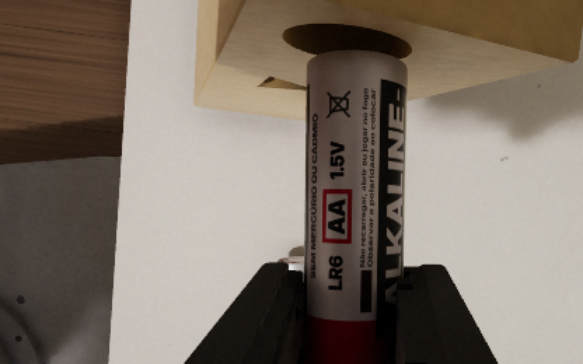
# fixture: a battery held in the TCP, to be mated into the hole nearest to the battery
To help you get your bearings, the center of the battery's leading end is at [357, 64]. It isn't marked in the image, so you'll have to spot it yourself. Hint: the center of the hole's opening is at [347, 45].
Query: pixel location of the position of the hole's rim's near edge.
[348, 24]

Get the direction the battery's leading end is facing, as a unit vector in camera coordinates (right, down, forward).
[0.02, -1.00, -0.03]

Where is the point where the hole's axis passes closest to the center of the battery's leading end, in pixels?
[346, 63]

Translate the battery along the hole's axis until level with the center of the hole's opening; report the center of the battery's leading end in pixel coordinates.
[358, 46]

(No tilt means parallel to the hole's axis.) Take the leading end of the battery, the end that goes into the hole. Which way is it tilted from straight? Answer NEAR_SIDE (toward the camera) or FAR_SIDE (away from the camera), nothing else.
FAR_SIDE

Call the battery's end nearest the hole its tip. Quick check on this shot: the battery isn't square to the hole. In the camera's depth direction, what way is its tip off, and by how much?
Away from the camera, 5°

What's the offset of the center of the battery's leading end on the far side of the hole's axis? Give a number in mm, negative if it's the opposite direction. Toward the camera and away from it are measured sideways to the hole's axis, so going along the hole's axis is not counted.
-0.2

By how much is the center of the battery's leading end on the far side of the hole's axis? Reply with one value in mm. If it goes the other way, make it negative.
-0.2

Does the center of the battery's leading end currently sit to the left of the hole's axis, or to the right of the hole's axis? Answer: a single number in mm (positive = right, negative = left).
1.5

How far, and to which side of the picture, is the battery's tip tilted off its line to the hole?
4° to the left

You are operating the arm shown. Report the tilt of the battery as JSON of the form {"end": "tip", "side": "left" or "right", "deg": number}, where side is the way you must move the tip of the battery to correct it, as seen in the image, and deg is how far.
{"end": "tip", "side": "right", "deg": 4}
